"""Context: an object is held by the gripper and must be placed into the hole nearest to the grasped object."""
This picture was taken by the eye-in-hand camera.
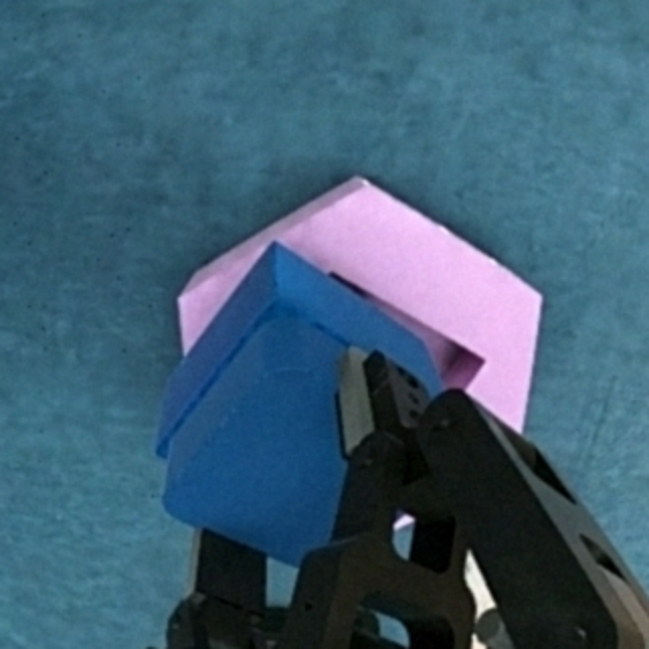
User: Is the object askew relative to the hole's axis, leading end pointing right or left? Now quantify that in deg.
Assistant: 2 deg left

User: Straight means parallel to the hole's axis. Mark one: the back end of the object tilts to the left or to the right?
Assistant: right

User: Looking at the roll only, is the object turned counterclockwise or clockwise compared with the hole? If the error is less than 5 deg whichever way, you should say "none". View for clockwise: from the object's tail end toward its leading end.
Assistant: Clockwise

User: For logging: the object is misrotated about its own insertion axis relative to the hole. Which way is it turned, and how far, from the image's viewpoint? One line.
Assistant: clockwise 8 degrees

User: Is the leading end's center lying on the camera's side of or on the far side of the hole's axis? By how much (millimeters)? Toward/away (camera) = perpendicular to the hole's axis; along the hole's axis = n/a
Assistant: 23.0 mm to the camera's side

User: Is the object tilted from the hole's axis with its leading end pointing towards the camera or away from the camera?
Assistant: Towards

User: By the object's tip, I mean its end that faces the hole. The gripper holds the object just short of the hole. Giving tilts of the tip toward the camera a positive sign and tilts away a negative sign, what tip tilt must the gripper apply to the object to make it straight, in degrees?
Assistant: -12°

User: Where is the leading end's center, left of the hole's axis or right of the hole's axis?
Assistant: Left

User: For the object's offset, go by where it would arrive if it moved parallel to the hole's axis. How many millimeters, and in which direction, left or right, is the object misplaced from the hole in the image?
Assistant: 23.4 mm, left
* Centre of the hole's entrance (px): [363, 392]
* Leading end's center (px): [295, 361]
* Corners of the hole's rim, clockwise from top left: [330, 270], [487, 360], [390, 493], [241, 424]
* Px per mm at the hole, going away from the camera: 2.3
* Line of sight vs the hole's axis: 26 deg
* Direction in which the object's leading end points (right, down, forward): [-0.07, -0.63, 0.77]
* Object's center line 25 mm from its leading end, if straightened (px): [294, 392]
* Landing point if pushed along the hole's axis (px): [295, 344]
